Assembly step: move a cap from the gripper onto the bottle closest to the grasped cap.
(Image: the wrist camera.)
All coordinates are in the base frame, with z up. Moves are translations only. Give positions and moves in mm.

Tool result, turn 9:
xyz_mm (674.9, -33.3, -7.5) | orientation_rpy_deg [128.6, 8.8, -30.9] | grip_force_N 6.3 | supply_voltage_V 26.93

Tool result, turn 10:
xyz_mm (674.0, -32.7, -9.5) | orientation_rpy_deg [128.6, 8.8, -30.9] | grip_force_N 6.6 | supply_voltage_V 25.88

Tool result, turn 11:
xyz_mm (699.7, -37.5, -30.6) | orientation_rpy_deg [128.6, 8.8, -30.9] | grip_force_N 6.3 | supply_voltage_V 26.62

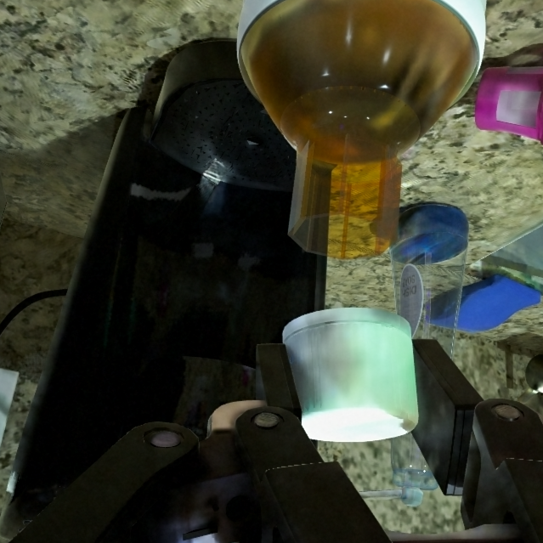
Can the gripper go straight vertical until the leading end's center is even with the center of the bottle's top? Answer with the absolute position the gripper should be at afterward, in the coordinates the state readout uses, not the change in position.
(699.7, -37.5, -52.0)
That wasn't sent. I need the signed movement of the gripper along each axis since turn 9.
(24.8, -4.2, -23.1)
